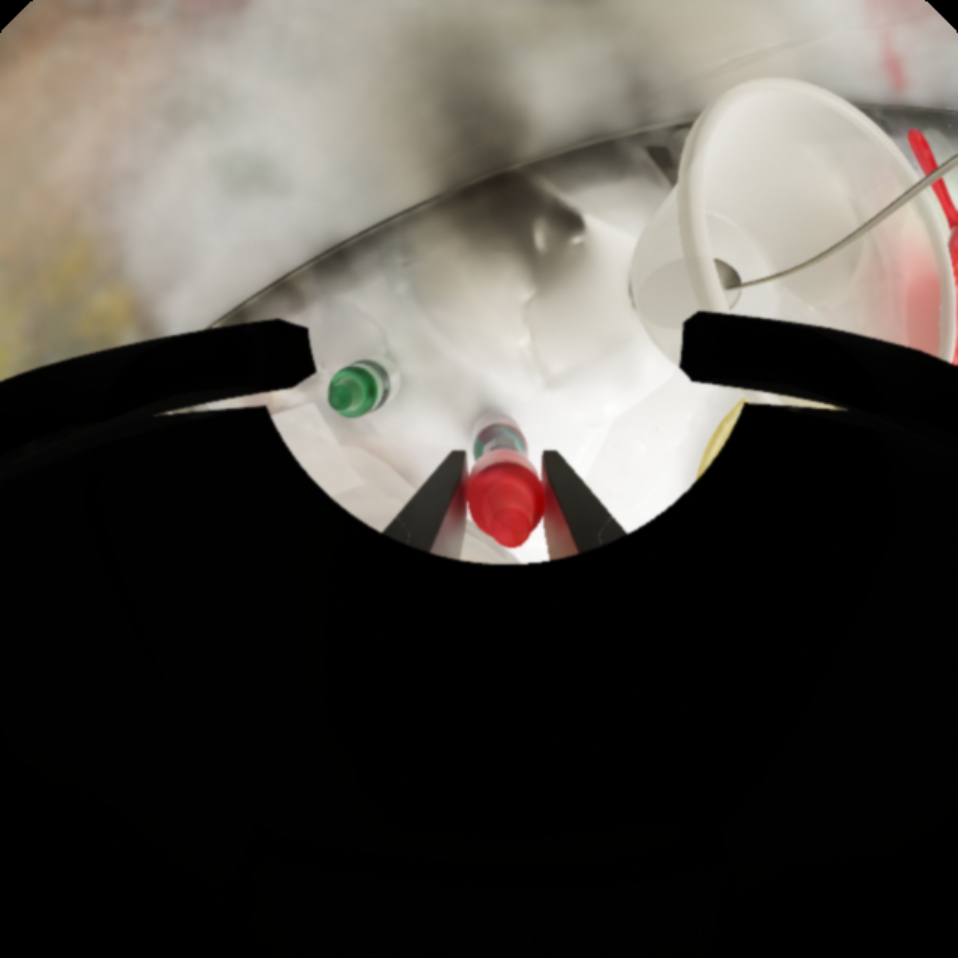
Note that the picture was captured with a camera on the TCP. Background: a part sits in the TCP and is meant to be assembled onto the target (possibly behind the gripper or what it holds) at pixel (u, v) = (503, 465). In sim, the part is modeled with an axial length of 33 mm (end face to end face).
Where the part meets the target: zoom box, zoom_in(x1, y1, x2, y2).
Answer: zoom_in(400, 400, 600, 600)
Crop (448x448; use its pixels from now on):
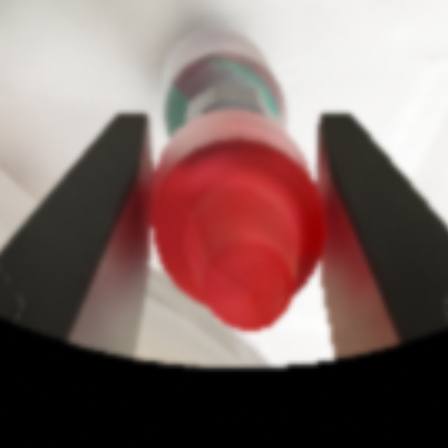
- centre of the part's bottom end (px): x=233, y=190
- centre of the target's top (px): x=231, y=147
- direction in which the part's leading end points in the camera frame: [0.04, -0.28, 0.96]
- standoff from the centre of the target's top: 39.0 mm
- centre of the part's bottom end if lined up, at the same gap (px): x=239, y=227
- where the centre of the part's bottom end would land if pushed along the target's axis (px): x=226, y=117

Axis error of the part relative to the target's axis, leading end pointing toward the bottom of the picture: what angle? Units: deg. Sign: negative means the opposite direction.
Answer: 1

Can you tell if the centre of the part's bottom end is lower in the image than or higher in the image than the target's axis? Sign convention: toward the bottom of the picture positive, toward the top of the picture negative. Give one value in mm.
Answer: -5.1

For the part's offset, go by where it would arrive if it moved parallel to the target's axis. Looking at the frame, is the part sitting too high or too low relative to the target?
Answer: Too high
